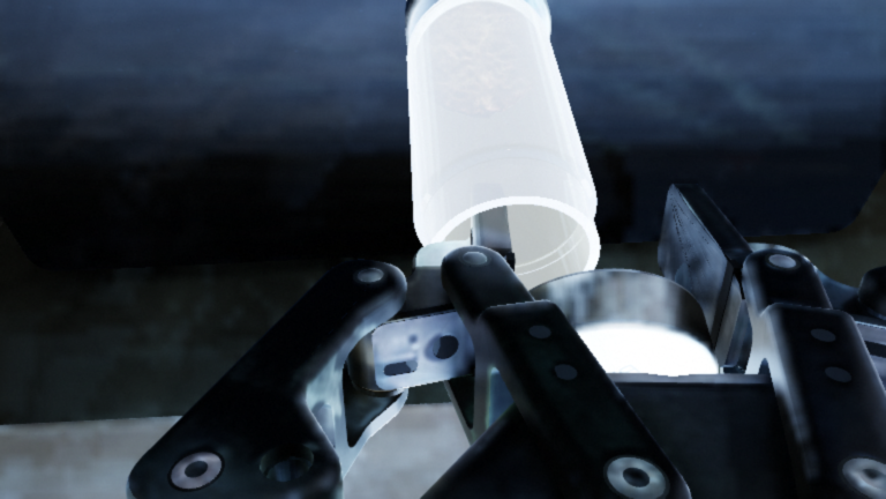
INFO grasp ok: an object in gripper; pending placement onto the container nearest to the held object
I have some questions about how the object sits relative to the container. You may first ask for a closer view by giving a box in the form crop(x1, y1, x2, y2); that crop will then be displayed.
crop(340, 10, 810, 480)
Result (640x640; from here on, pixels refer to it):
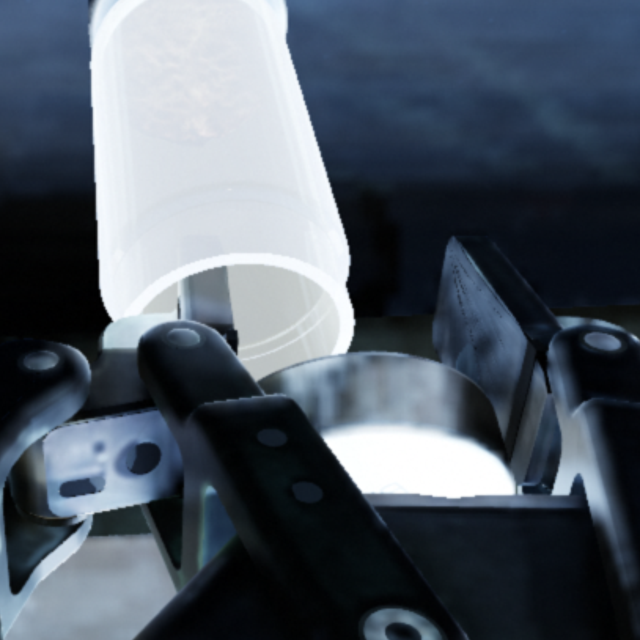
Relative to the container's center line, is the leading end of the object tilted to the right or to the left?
right
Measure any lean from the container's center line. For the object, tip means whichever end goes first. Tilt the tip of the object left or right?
Left
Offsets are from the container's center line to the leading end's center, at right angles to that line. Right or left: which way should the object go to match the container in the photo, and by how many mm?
Left, 14.5 mm
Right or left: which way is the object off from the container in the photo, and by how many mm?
Right, 14.5 mm
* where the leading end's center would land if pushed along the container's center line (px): (331,368)
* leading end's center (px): (349,440)
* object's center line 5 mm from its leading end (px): (354,467)
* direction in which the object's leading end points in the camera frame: [0.02, -0.74, 0.67]
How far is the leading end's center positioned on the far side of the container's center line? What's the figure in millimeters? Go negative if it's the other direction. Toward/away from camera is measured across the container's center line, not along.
+11.7
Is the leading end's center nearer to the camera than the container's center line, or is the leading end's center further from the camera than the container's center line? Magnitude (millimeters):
further, 11.7 mm
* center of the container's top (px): (235,340)
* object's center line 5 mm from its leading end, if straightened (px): (356,467)
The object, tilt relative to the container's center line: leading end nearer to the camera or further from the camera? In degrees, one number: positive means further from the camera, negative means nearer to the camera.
0
